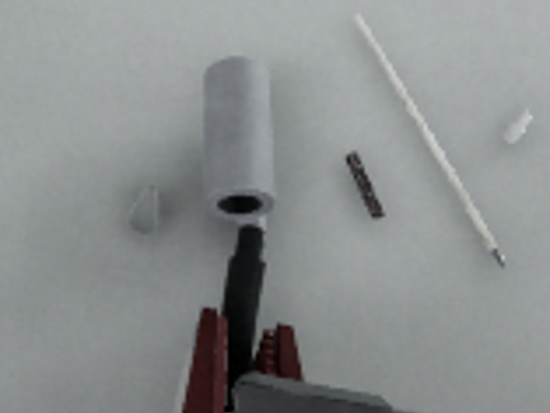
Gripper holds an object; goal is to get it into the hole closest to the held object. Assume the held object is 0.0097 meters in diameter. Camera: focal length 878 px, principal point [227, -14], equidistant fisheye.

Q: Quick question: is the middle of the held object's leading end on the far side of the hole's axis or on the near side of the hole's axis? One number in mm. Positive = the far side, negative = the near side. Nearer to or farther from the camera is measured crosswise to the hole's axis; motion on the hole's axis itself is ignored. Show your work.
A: Leading end at [251, 230], hole at [240, 204]
Gap along the axis ≈ 10.3 mm
Pushed straight in, it lands at [250, 195]
Its miss has a component of 9.0 px to the near side
Scale that way ≈ 1.71 px/mm
Offset = 9.0 / 1.71 = 5.3 mm
Answer: -5.3
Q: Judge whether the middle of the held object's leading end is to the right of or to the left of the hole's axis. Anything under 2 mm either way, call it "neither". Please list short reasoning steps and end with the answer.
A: Leading end at [251, 230], hole at [240, 204]
Gap along the axis ≈ 10.3 mm
Pushed straight in, it lands at [250, 195]
Its miss has a component of 10.7 px right
Scale that way ≈ 3.75 px/mm
Offset = 10.7 / 3.75 = 2.9 mm
Answer: right
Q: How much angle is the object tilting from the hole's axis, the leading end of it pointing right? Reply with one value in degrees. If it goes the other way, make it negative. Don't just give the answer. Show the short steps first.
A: Leading end at [251, 230]
30 mm back along its center line: [235, 340]
If it were straight, that would be at [255, 339]
The difference has a component of 20.4 px left
At about 4.12 px/mm, that's 20.4 / 4.12 = 5.0 mm
Its rear end leans asin(5.0 / 30) = 10° that way, so its leading end points right
Answer: 10
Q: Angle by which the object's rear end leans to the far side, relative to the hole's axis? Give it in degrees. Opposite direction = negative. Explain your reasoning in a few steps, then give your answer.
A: If it were straight, the object would be seen about 64° from end-on
It's seen about 68° from end-on
Its rear end leans 68 - 64 = 4° to the far side, so its leading end points to the near side
Answer: 4
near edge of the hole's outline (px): [239, 195]
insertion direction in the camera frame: [-0.02, -0.75, 0.66]
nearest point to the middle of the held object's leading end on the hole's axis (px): [241, 239]
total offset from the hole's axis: 6.0 mm
